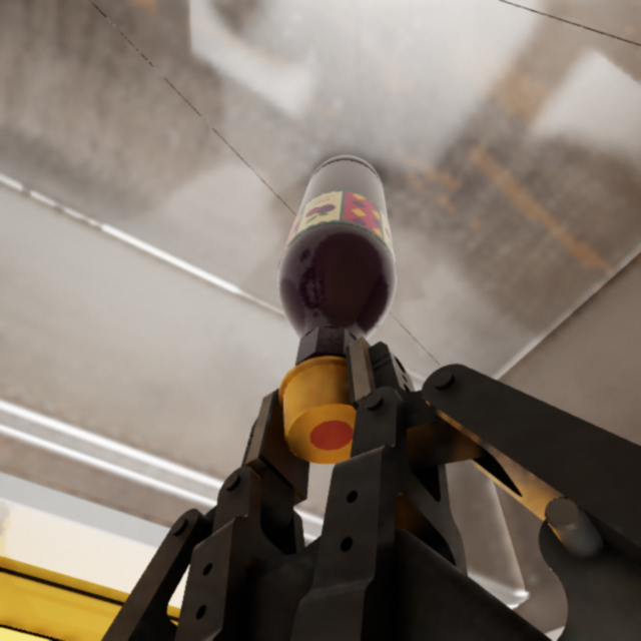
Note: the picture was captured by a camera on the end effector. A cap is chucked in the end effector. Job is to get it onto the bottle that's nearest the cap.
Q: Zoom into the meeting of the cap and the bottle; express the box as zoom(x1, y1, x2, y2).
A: zoom(250, 330, 410, 490)
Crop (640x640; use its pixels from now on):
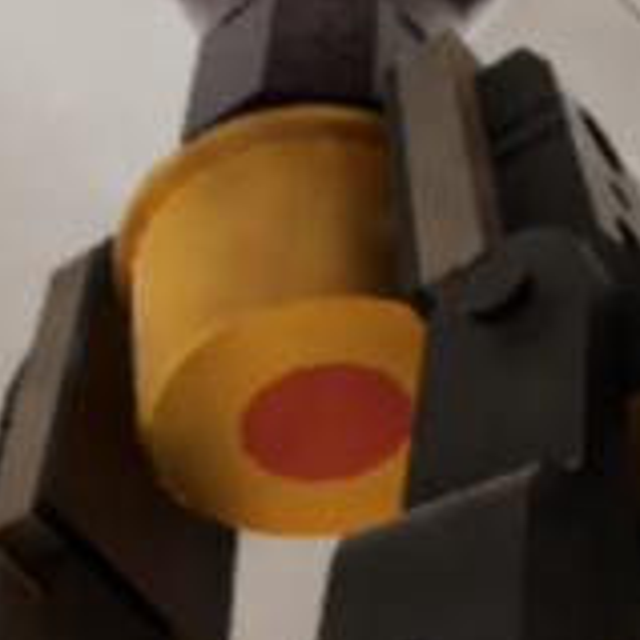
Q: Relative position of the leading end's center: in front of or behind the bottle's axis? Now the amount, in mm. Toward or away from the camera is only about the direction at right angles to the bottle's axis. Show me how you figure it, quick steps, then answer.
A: Leading end at [299, 250], bottle at [309, 194]
Gap along the axis ≈ 7.1 mm
Pushed straight on, it lands at [304, 195]
Its miss has a component of 1.9 px away from the viewer
Scale that way ≈ 7.88 px/mm
Offset = 1.9 / 7.88 = 0.2 mm
Answer: Behind, 0.2 mm
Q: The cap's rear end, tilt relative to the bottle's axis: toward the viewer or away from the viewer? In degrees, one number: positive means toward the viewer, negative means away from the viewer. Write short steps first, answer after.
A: Leading end at [299, 250]
10 mm back along its center line: [312, 331]
If it were straight, that would be at [290, 334]
The difference has a component of 2.9 px toward the viewer
At about 8.11 px/mm, that's 2.9 / 8.11 = 0.4 mm
Its rear end leans asin(0.4 / 10) = 2° that way, so its leading end points away from the viewer
Answer: 2
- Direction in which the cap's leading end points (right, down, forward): [-0.10, -0.55, 0.83]
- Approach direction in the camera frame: [0.08, -0.57, 0.82]
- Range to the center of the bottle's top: 15.2 cm
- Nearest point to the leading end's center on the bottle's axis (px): [303, 248]
